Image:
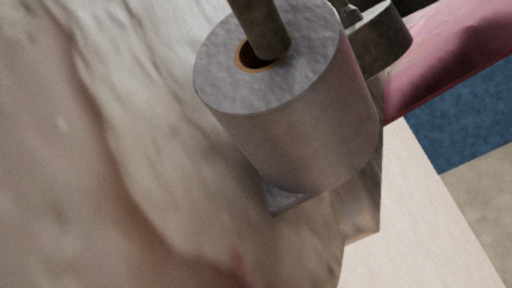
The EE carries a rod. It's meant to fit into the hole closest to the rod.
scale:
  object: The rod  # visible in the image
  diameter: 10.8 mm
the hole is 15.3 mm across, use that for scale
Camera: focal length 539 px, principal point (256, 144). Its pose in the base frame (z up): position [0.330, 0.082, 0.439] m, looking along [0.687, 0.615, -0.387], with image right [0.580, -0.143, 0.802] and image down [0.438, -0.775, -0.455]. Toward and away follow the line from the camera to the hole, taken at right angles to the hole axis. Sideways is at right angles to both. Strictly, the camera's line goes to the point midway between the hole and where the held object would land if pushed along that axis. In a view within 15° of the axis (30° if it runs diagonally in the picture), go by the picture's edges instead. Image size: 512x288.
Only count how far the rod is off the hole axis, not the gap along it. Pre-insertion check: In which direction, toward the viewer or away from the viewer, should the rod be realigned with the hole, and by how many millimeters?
Away from the viewer, 6 mm
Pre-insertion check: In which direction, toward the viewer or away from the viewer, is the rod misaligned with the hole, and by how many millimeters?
Toward the viewer, 6 mm
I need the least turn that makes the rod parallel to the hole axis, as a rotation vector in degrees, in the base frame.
[1, -1, 3]
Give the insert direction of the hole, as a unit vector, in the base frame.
[0.98, 0.00, -0.21]
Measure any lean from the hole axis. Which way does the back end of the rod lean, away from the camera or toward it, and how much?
Away from the camera, 3 degrees.
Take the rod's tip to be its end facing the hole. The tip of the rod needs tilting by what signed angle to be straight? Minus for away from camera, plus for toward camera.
-3°
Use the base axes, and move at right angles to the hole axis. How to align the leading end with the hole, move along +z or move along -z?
-z
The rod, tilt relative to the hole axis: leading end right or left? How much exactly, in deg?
left, 2°
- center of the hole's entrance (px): (262, 48)
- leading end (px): (274, 47)
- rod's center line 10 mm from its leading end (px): (260, 20)
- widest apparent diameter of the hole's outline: 53 px
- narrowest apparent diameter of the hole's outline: 34 px
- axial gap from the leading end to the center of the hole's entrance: 4 mm
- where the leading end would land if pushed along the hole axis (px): (278, 55)
